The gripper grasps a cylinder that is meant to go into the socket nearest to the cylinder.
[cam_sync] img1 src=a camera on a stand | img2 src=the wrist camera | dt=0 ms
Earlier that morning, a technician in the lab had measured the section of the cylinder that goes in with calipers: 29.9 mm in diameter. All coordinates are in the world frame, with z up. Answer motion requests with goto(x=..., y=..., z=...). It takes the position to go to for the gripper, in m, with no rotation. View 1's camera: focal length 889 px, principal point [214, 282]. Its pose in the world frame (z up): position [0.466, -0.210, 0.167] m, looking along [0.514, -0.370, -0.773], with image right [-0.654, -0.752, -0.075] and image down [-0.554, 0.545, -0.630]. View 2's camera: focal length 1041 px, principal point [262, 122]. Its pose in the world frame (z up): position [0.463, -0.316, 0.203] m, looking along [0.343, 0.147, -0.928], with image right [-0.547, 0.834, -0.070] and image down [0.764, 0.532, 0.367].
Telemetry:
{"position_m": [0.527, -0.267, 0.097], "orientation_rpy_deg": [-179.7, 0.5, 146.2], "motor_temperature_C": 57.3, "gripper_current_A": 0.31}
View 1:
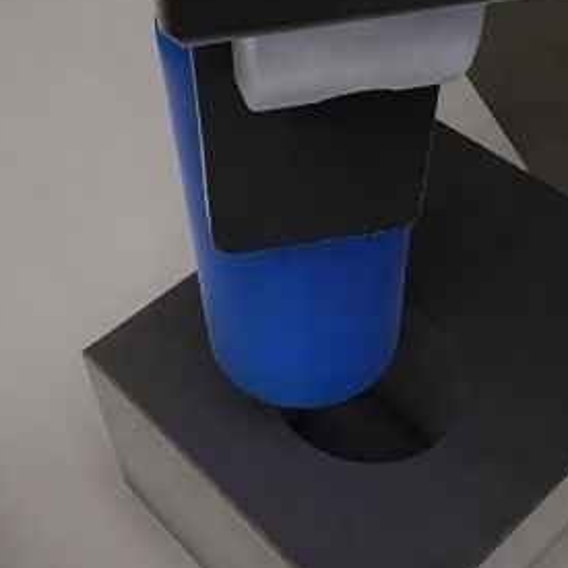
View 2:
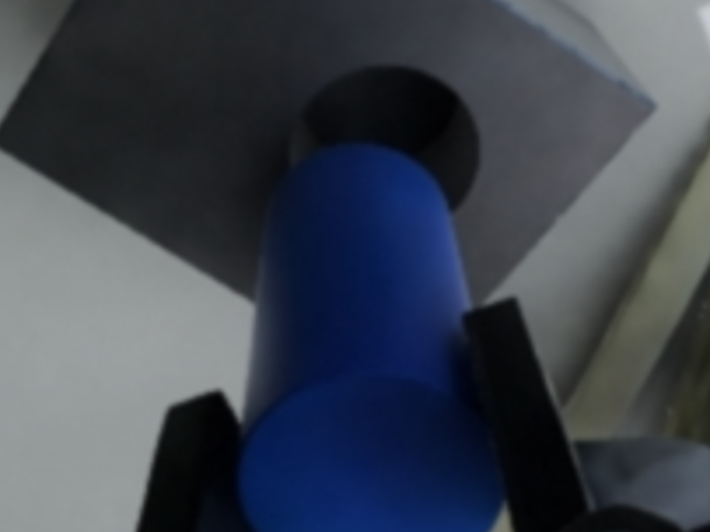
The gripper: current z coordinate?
0.097 m
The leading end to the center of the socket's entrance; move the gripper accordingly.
goto(x=0.516, y=-0.270, z=0.093)
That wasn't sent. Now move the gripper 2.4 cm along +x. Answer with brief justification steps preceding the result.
Now at [0.527, -0.267, 0.097]
Move by [0.024, 0.000, 0.000]
x: 0.527 + 0.024 = 0.551
y: -0.267 + 0.000 = -0.267
z: 0.097 + 0.000 = 0.097
Final answer: goto(x=0.551, y=-0.267, z=0.097)
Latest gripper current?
0.31 A
